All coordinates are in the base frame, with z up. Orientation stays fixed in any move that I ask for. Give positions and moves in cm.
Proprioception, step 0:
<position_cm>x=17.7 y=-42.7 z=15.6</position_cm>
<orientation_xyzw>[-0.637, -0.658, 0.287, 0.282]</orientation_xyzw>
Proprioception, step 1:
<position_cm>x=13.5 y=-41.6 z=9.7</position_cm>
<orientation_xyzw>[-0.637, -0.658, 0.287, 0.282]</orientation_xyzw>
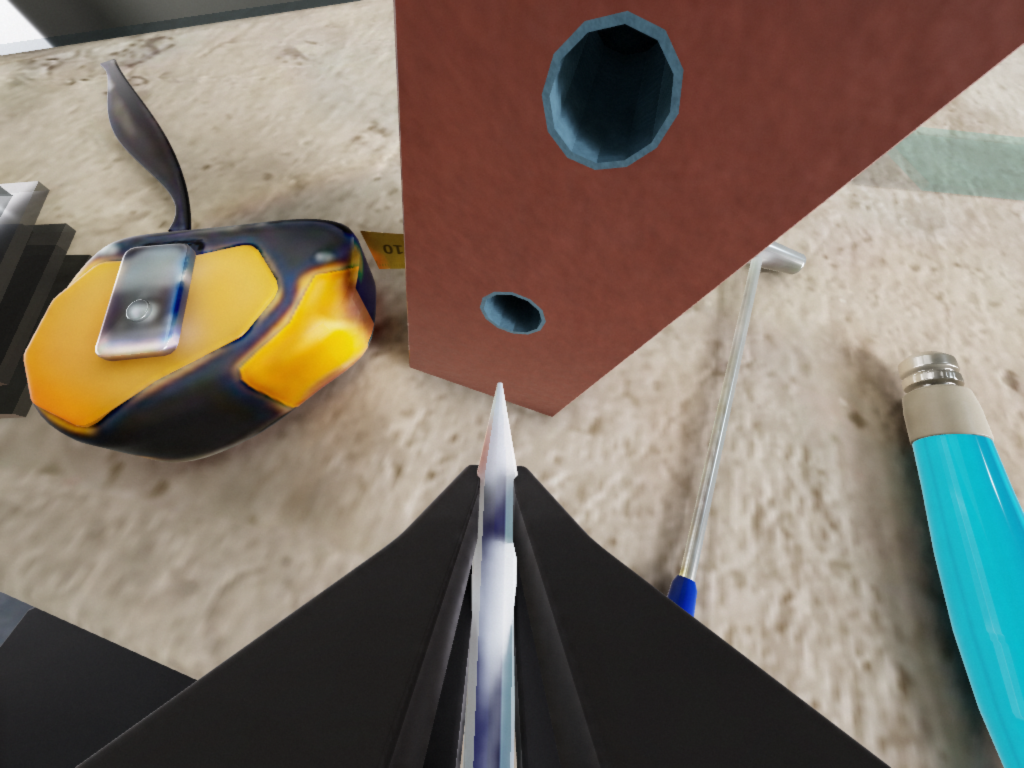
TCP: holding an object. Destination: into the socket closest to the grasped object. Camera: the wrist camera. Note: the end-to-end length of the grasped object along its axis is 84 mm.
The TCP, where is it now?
x=13.5 y=-41.6 z=9.7

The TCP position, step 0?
x=17.7 y=-42.7 z=15.6

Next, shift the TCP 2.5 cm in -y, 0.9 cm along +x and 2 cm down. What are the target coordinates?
x=14.4 y=-44.1 z=7.7

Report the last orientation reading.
[-0.637, -0.658, 0.287, 0.282]
